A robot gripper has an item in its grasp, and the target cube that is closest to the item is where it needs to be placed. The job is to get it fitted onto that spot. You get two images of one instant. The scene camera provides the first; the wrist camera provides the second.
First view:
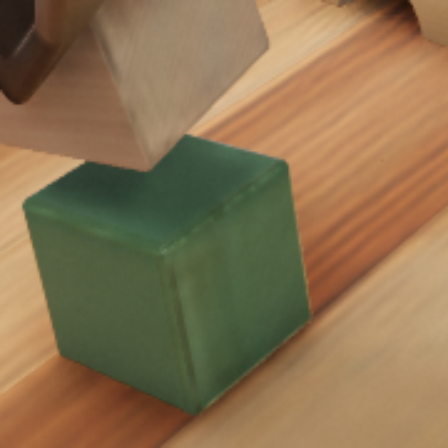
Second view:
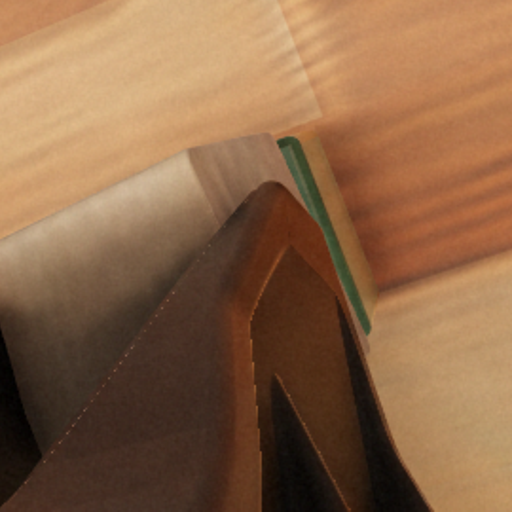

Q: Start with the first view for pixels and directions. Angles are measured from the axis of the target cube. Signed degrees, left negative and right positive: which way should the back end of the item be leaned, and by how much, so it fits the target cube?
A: +8°
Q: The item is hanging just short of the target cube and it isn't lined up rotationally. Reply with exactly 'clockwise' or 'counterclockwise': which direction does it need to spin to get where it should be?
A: clockwise
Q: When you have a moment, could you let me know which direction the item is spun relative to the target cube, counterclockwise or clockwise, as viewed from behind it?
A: Counterclockwise
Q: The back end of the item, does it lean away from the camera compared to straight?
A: No
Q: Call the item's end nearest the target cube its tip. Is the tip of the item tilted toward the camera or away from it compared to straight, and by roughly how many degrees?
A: Away from the camera, 5°
